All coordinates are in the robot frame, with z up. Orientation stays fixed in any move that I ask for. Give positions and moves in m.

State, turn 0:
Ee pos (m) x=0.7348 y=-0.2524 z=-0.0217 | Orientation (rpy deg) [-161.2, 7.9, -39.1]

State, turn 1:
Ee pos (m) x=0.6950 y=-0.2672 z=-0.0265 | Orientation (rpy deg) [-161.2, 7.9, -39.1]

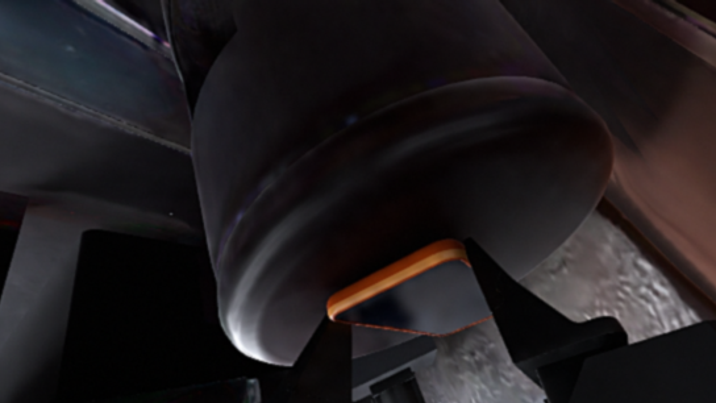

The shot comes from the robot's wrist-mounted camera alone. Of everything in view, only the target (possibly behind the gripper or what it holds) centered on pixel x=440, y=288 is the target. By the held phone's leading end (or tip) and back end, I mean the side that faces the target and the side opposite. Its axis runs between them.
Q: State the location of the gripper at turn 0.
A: x=0.7348 y=-0.2524 z=-0.0217
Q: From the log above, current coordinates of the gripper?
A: x=0.6950 y=-0.2672 z=-0.0265
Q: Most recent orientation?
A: [-161.2, 7.9, -39.1]
